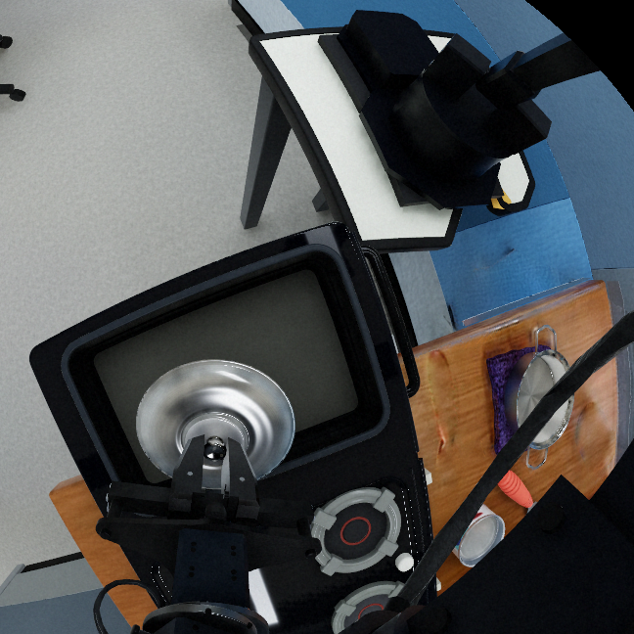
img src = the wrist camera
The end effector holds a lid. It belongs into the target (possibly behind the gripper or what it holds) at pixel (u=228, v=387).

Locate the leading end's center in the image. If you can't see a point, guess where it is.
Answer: (215, 431)
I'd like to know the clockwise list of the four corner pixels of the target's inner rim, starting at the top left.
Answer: (60, 355), (330, 244), (388, 424), (136, 516)
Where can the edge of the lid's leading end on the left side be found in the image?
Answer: (136, 430)
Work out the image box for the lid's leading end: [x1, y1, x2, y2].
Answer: [136, 358, 295, 488]
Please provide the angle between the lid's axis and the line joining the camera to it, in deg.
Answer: 36.4
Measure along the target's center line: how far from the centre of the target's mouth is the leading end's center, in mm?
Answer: Can't tell exactly when looking along the axis: probably 36 to 63 mm. A look from the side would help.
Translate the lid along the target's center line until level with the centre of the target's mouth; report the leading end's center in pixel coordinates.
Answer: (216, 413)
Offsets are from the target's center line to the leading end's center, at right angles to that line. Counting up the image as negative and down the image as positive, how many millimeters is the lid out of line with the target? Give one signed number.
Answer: +19.1 mm
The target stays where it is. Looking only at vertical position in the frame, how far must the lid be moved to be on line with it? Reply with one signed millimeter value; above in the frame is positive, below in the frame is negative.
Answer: +19.1 mm
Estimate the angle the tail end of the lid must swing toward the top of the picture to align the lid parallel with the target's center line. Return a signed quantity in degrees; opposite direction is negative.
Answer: 20.4
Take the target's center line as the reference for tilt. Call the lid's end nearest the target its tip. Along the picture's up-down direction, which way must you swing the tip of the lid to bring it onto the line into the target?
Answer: Downward
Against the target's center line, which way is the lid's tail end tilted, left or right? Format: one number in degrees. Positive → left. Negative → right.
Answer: 0.0
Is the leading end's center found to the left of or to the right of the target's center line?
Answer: Left
